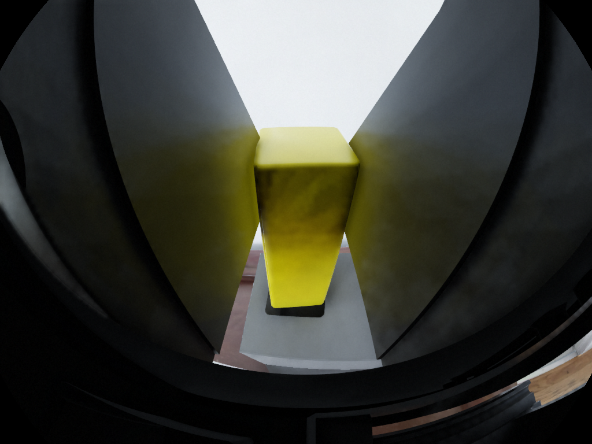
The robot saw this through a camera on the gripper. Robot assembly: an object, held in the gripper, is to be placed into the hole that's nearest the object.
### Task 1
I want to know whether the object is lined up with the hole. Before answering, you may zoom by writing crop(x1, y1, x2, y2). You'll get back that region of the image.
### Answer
crop(120, 50, 440, 370)
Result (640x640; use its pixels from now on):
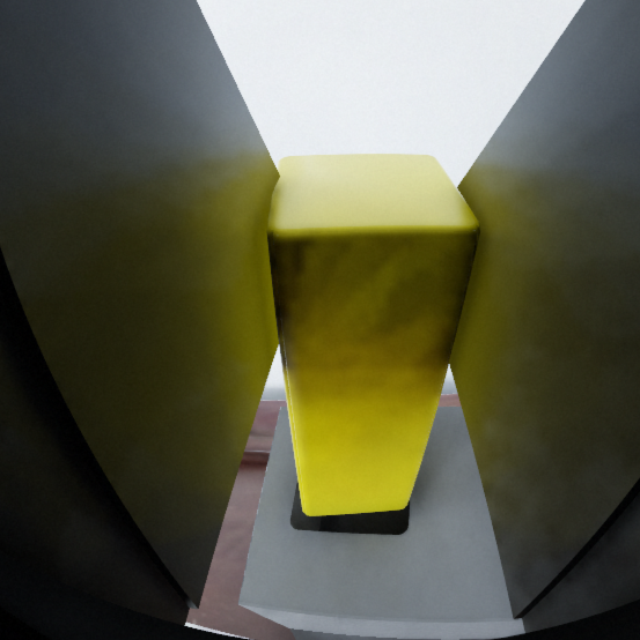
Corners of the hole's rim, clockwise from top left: x=306, y=427, x=413, y=428, x=408, y=535, x=288, y=528
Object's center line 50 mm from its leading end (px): x=359, y=334
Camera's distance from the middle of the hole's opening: 13.1 cm
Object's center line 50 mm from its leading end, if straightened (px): x=309, y=347

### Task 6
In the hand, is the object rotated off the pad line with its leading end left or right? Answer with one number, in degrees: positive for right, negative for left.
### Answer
0

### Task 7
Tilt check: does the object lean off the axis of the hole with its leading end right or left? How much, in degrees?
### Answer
Left, 11 degrees

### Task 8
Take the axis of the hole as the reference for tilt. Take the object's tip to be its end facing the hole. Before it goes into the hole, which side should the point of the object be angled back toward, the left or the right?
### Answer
It should be angled back toward the right.

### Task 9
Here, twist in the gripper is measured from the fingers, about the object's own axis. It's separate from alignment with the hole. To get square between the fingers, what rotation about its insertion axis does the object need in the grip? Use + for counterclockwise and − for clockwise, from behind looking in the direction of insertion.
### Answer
-7°

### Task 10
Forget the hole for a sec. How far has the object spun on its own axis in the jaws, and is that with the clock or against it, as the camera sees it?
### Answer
7 degrees against the clock
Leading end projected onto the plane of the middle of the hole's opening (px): x=354, y=477
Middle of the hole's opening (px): x=353, y=478
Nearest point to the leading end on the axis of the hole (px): x=350, y=469

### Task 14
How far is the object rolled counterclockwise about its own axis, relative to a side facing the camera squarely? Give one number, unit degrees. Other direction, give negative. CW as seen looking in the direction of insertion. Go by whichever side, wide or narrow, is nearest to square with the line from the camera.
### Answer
+8

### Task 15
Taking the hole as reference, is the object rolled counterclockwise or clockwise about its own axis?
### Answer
Counterclockwise

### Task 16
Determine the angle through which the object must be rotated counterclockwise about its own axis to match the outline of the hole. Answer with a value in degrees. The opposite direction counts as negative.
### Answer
-12
